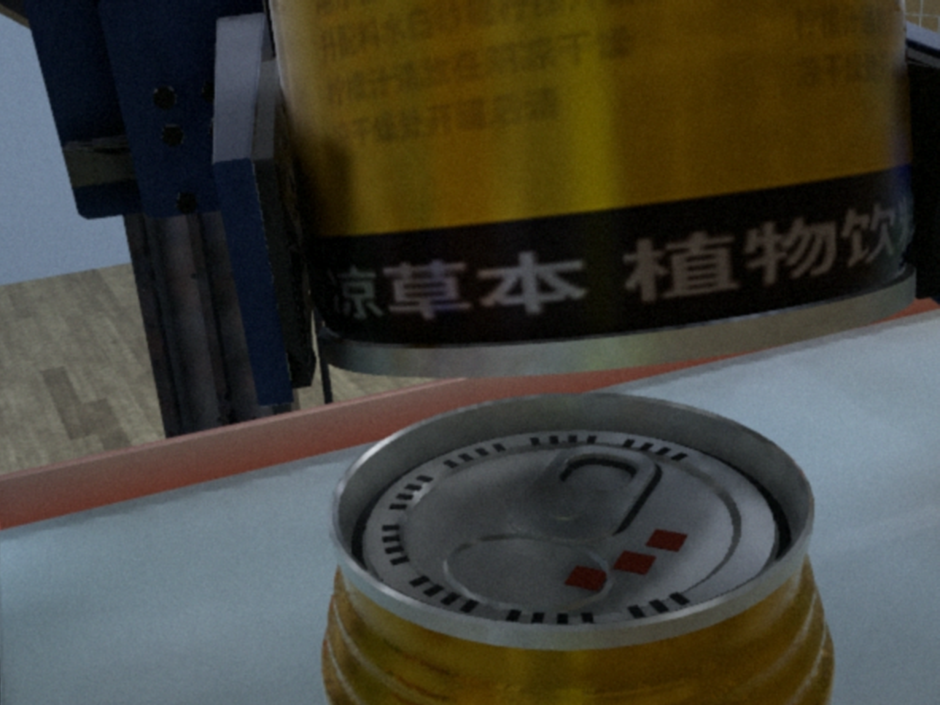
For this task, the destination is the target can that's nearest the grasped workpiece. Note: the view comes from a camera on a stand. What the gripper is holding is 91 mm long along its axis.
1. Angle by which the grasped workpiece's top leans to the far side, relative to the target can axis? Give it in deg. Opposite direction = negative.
12.5
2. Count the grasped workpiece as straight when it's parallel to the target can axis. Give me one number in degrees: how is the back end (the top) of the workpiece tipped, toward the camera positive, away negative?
-12.5°
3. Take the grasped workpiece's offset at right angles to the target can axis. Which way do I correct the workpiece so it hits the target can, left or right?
left
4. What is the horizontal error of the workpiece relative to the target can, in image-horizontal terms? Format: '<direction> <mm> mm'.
right 5.6 mm
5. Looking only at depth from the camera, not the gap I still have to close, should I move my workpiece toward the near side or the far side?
Toward the far side.
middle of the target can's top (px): (564, 487)
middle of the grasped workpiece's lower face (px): (606, 318)
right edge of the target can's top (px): (812, 482)
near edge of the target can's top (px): (563, 630)
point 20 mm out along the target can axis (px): (557, 335)
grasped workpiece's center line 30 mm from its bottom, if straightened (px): (599, 46)
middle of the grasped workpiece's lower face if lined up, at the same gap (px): (556, 316)
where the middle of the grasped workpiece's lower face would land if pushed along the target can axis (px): (610, 491)
